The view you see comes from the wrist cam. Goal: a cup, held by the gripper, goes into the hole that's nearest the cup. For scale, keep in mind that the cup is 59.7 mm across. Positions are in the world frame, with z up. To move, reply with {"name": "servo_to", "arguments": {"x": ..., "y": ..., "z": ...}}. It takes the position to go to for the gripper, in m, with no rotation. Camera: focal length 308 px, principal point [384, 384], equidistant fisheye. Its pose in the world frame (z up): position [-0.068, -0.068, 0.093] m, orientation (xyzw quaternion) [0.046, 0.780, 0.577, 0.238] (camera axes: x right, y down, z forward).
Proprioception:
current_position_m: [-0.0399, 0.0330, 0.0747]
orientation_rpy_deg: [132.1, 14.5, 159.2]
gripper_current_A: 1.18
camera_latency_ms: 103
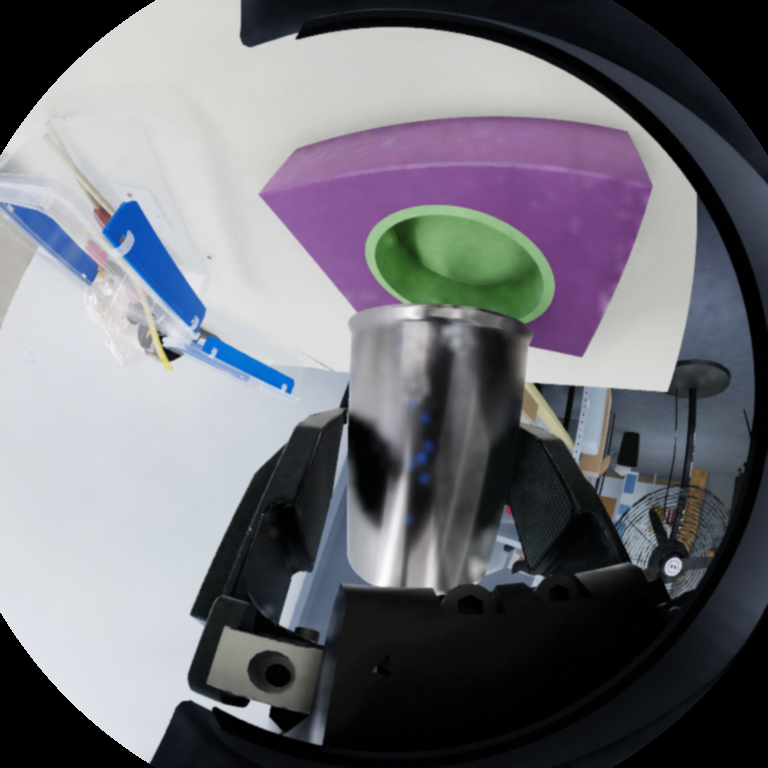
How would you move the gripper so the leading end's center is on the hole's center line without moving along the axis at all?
{"name": "servo_to", "arguments": {"x": -0.0408, "y": 0.0322, "z": 0.0747}}

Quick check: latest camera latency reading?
103 ms
